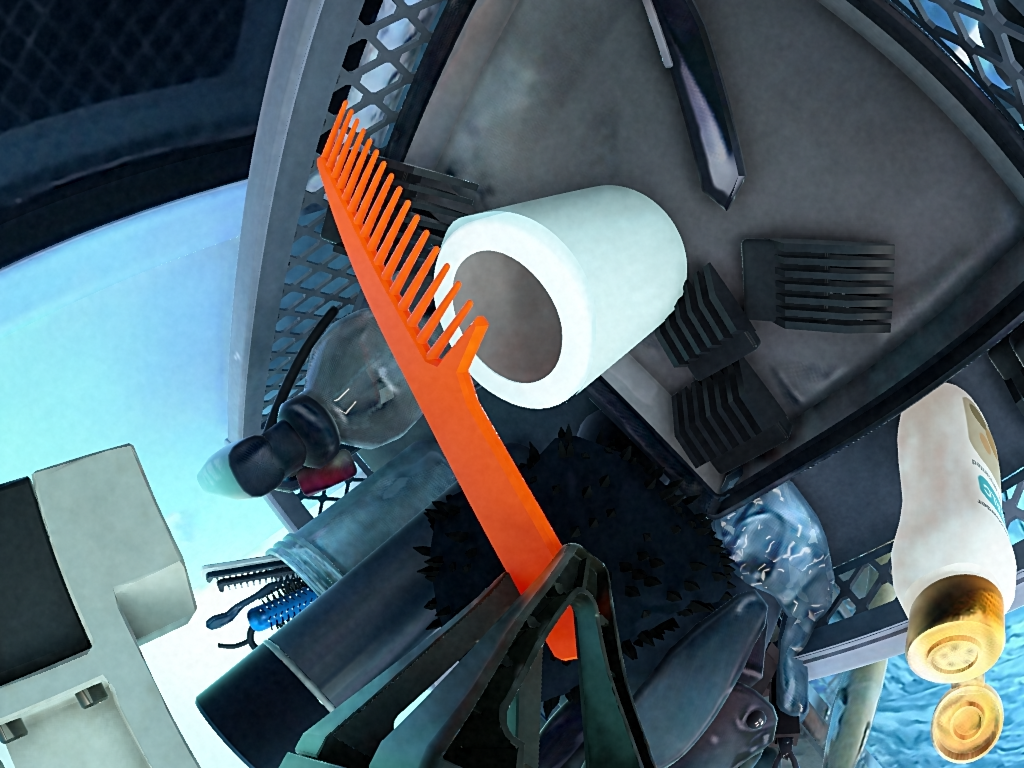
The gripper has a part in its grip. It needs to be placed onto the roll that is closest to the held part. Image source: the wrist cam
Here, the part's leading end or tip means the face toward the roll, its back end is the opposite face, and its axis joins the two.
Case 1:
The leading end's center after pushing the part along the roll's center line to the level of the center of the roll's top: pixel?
[496, 305]
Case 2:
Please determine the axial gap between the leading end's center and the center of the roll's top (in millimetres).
27 mm
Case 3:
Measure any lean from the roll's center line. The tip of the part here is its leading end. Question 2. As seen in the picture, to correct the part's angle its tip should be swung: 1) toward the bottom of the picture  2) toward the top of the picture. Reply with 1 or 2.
2
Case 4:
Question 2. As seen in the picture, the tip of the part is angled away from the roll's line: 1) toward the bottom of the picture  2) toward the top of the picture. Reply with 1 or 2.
1
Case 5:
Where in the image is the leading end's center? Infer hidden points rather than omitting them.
[438, 335]
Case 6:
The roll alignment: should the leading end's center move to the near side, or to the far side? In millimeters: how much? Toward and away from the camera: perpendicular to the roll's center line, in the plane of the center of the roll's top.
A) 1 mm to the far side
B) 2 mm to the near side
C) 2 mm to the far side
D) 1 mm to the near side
C
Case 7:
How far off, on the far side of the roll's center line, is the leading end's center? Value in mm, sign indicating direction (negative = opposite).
-2
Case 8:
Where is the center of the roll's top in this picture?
[500, 320]
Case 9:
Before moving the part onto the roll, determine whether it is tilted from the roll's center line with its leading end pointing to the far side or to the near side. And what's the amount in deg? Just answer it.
near side, 3 degrees
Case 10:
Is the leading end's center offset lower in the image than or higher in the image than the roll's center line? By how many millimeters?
higher, 5 mm
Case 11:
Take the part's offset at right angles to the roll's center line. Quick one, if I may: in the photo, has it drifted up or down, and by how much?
Up, 5 mm
